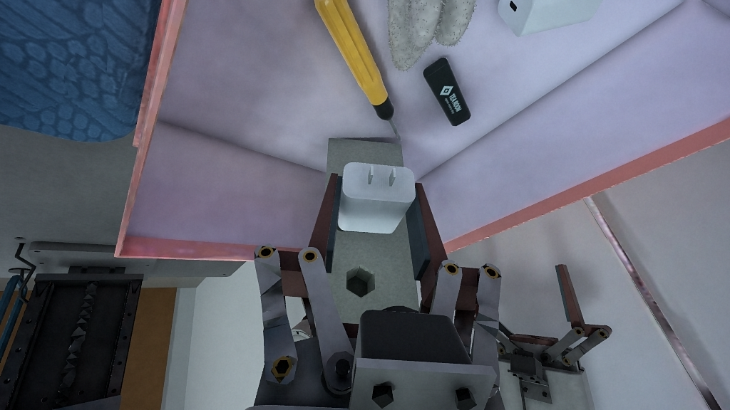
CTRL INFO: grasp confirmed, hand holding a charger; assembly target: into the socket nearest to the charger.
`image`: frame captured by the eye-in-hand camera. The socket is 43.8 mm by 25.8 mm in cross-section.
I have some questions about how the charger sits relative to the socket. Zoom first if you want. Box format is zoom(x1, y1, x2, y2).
zoom(290, 150, 430, 290)
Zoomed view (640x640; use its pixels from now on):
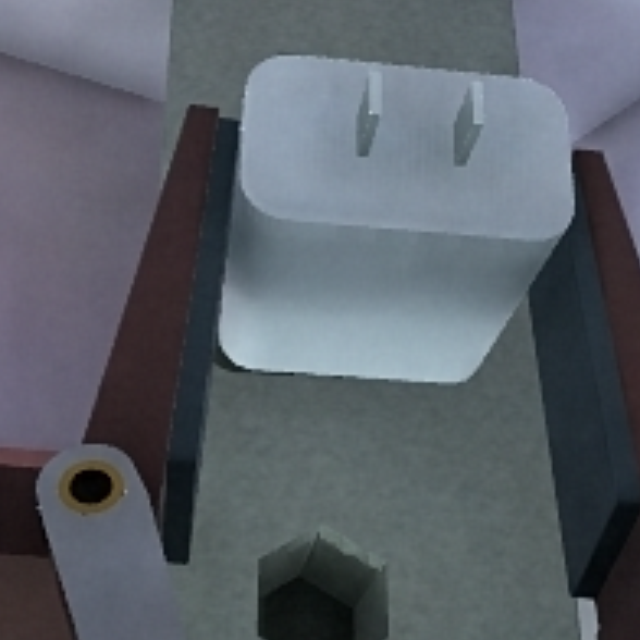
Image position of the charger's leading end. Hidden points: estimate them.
(351, 308)
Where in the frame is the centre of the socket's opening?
(321, 314)
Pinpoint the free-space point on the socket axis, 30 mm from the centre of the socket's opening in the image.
(344, 237)
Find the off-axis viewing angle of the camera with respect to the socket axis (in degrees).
27 deg
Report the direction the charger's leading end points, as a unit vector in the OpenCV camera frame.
[-0.14, 0.46, 0.88]
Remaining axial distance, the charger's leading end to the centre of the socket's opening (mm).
30.2 mm
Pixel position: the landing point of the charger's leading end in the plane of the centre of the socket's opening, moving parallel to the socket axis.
(326, 379)
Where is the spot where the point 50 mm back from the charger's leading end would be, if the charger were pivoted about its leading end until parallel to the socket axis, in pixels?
(411, 138)
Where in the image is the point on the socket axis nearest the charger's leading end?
(344, 237)
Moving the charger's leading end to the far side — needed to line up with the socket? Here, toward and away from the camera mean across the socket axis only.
yes
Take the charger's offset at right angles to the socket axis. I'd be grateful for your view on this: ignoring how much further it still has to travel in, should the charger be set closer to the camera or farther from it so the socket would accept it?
farther
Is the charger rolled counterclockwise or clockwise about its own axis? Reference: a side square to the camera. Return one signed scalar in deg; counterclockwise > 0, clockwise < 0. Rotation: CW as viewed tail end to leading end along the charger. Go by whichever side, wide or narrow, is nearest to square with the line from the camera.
17
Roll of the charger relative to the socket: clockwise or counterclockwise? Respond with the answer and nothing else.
clockwise
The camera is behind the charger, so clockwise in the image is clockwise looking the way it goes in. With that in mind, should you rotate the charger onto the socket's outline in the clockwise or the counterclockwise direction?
Rotate it in the counterclockwise direction.
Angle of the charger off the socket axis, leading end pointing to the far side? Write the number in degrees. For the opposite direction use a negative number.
1
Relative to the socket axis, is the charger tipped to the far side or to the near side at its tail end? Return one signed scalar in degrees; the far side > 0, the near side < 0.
-1
